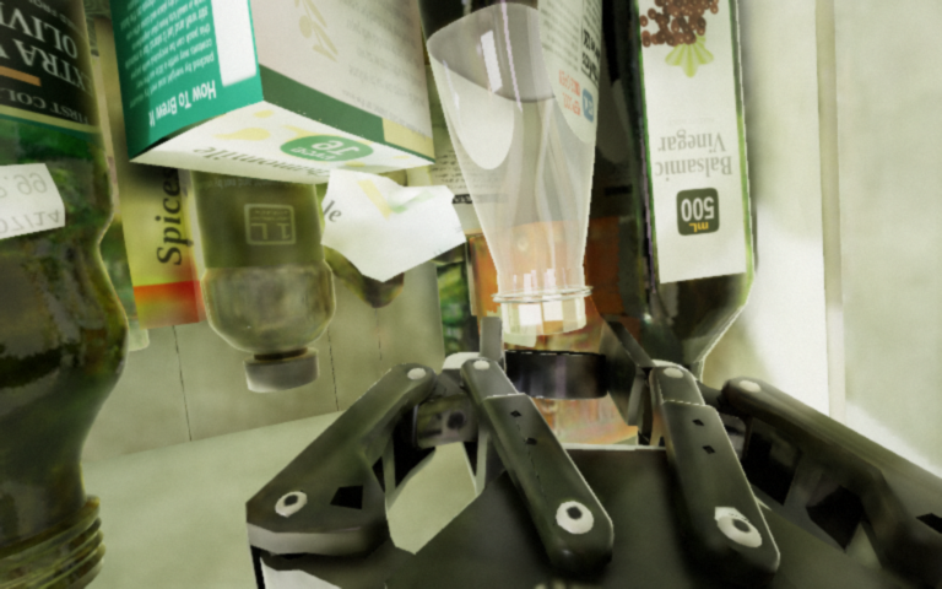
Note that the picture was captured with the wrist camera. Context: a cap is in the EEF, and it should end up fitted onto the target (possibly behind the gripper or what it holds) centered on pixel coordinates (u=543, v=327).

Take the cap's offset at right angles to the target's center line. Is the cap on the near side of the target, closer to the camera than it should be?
Yes
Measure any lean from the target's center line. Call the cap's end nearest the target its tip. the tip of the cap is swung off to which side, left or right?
right
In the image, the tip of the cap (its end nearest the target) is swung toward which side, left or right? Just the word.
right
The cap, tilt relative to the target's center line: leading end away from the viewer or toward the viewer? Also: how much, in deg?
10 degrees away
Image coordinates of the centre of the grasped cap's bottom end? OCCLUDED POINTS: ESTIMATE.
[552, 351]
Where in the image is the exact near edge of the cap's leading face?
[554, 353]
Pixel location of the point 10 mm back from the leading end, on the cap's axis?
[552, 378]
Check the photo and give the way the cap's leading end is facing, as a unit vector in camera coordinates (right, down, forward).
[0.02, -1.00, 0.08]
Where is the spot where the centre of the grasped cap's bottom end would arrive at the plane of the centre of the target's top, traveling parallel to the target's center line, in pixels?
[551, 333]
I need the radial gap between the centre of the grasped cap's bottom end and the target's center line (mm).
14.2
